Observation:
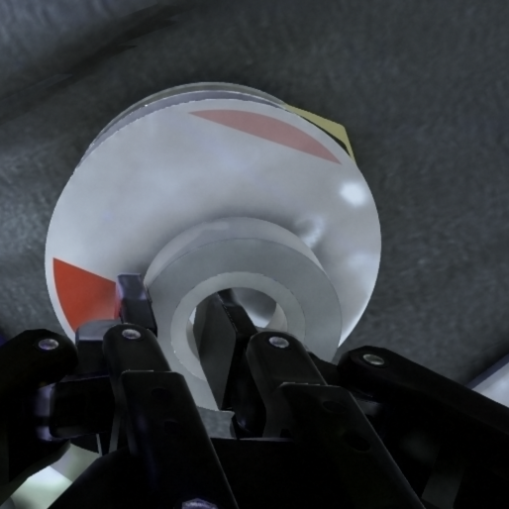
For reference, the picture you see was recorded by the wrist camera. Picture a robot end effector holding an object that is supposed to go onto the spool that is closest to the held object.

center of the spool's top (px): (204, 271)
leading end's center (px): (230, 302)
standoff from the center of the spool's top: 3 mm
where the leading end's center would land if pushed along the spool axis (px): (229, 298)
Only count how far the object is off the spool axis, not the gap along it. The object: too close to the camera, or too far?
Too far
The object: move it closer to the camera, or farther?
Closer
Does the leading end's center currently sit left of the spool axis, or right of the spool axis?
right
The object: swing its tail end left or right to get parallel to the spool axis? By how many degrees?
1 degree right
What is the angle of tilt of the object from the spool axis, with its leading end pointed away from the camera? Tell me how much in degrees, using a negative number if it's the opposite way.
1
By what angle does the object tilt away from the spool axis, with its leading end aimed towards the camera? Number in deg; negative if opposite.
-1
